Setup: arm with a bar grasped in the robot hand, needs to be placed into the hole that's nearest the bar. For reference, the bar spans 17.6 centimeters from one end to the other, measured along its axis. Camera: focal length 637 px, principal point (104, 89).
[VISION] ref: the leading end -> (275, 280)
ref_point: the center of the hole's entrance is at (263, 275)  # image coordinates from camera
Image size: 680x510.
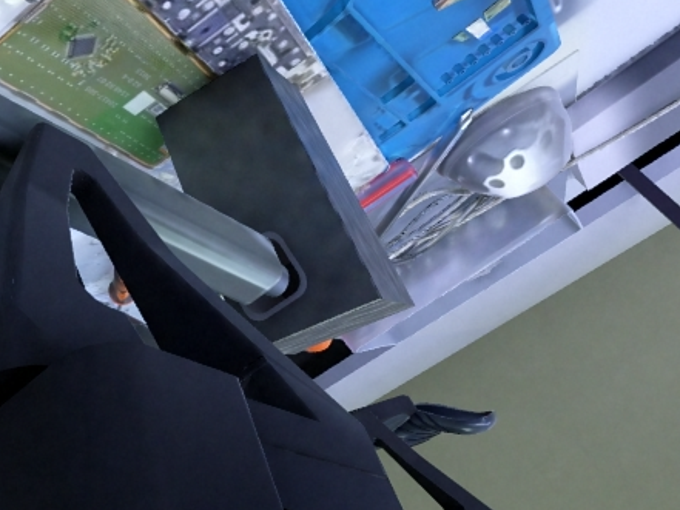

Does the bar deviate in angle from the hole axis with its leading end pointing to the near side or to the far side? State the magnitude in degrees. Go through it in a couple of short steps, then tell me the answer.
If it were straight, the bar would be seen about 22° from end-on
It's seen about 40° from end-on
Its rear end leans 40 - 22 = 18° to the far side, so its leading end points to the near side
Final answer: Near side, 18 degrees

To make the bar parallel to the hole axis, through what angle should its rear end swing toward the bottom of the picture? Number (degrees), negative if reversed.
10

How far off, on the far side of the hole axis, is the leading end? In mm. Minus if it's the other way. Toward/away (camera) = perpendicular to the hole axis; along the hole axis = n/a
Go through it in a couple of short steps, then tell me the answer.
Leading end at (275, 280), hole at (263, 275)
Gap along the axis ≈ 2.8 mm
Pushed straight in, it lands at (279, 281)
Its miss has a component of 16.2 px to the near side
Scale that way ≈ 3.26 px/mm
Offset = 16.2 / 3.26 = 5.0 mm
Final answer: -5.0
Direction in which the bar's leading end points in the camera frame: [0.75, 0.45, 0.49]
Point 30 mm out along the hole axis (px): (219, 266)
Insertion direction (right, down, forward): [0.58, 0.30, 0.76]
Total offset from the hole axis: 5.0 mm
